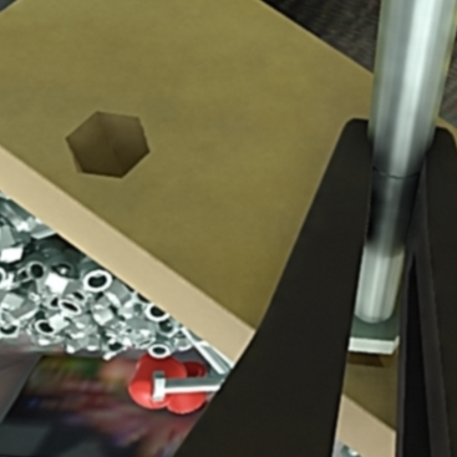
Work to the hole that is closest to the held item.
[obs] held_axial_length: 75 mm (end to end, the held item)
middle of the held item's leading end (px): x=370, y=319
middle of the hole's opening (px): x=369, y=327
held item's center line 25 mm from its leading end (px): x=384, y=234
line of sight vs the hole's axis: 18°
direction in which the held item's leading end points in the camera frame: [-0.11, 0.58, 0.81]
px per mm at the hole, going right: 5.7
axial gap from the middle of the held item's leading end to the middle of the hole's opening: 5.5 mm
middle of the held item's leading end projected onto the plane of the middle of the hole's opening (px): x=366, y=328

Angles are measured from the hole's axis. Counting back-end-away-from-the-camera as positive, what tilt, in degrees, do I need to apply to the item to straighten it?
-9 degrees

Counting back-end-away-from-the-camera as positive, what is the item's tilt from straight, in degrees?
9 degrees

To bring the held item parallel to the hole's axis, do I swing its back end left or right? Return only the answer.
right

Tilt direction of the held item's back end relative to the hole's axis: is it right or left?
left

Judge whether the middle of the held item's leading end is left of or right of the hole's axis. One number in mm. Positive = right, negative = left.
-0.3

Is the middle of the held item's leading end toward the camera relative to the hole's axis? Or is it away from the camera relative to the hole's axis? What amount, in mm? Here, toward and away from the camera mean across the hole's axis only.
toward, 0.2 mm
